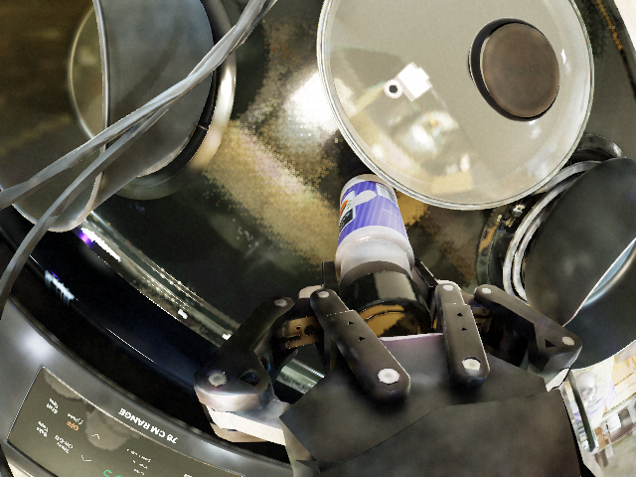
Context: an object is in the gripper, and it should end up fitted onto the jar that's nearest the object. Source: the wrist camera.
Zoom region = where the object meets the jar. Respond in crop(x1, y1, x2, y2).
crop(300, 220, 440, 360)
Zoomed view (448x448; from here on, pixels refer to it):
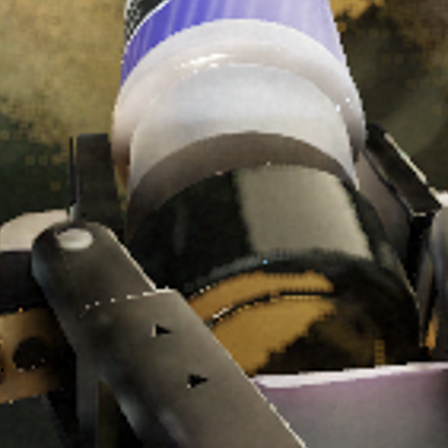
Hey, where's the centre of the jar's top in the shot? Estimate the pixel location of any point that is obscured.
[244, 226]
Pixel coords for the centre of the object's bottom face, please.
[255, 276]
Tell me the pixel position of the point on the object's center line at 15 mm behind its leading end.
[272, 343]
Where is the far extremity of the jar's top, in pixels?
[250, 304]
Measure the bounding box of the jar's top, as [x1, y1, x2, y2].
[125, 133, 361, 304]
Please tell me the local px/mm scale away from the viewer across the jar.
4.5
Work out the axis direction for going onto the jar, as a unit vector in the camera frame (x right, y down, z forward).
[0.11, -0.56, 0.82]
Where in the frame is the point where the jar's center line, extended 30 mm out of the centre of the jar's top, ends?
[253, 378]
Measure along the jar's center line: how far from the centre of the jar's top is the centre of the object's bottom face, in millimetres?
5 mm
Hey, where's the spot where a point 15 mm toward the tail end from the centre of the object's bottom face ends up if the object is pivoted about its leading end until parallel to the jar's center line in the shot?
[259, 350]
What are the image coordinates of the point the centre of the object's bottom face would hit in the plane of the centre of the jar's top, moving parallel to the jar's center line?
[253, 253]
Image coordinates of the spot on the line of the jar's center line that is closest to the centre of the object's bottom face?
[246, 249]
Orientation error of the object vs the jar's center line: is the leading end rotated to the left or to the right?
Left
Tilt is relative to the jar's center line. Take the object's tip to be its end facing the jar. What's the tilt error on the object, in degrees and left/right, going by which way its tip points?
7° left
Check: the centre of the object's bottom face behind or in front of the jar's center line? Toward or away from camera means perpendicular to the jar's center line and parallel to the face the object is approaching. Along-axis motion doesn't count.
Behind
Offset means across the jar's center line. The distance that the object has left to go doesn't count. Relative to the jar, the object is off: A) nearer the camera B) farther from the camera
B
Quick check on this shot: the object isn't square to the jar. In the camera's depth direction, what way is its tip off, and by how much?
Away from the camera, 5°
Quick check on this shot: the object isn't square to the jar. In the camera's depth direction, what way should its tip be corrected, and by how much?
Toward the camera, 5°
